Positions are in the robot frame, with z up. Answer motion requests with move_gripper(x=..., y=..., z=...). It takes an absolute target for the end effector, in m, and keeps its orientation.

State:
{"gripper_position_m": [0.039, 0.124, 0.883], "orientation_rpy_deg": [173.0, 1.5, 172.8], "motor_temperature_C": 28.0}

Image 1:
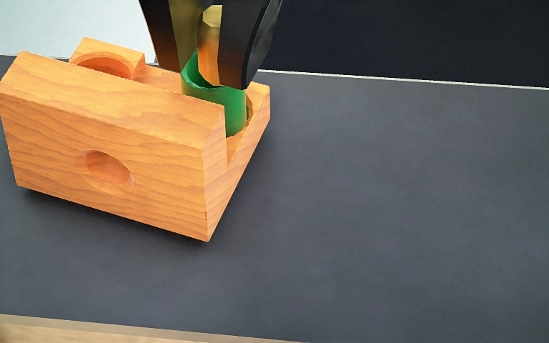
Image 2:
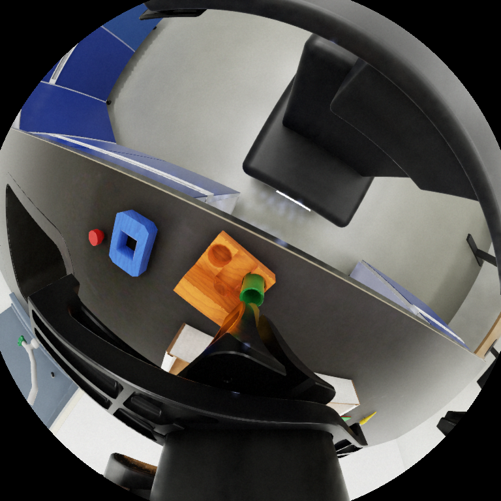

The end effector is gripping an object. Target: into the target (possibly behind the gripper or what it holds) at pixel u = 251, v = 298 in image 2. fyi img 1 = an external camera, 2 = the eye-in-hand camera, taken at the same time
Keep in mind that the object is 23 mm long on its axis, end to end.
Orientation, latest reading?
[173.0, 1.5, 172.8]
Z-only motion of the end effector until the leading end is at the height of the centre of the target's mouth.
move_gripper(x=0.039, y=0.124, z=0.880)
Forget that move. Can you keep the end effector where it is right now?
move_gripper(x=0.039, y=0.124, z=0.883)
